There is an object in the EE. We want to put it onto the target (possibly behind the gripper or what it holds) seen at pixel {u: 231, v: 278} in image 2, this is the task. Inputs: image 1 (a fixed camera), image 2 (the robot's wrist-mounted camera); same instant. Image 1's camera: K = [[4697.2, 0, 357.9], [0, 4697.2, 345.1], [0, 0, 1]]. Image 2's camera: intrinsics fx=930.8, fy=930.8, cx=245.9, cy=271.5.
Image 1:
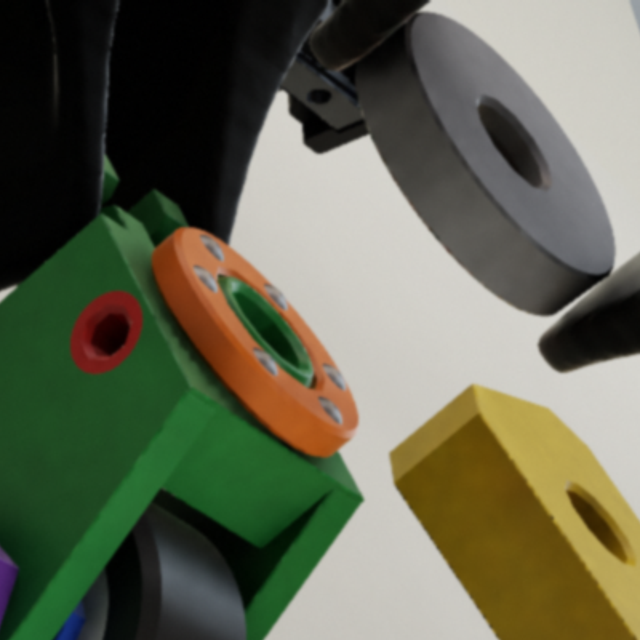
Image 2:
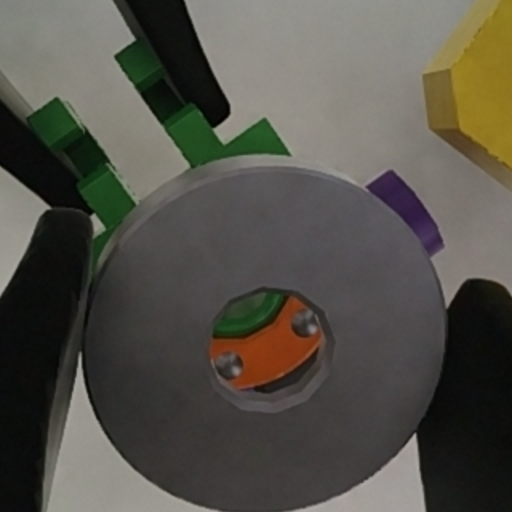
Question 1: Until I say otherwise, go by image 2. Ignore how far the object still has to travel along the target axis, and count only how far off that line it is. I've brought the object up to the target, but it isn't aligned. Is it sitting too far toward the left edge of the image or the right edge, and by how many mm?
The right edge, 1.3 mm
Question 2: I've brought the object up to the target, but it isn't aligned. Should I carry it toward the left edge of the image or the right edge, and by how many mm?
The left edge, 1.3 mm
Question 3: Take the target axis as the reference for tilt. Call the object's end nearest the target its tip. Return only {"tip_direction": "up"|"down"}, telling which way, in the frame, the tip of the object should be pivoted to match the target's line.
{"tip_direction": "down"}
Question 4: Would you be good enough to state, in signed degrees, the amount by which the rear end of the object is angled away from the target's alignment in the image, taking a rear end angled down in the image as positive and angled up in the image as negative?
+8°
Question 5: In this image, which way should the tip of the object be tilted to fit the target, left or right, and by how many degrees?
Right, 2 degrees
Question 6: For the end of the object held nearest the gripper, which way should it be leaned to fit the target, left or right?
left
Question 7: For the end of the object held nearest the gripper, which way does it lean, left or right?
right
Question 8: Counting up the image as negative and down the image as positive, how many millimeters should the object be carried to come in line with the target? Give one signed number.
-1.7 mm
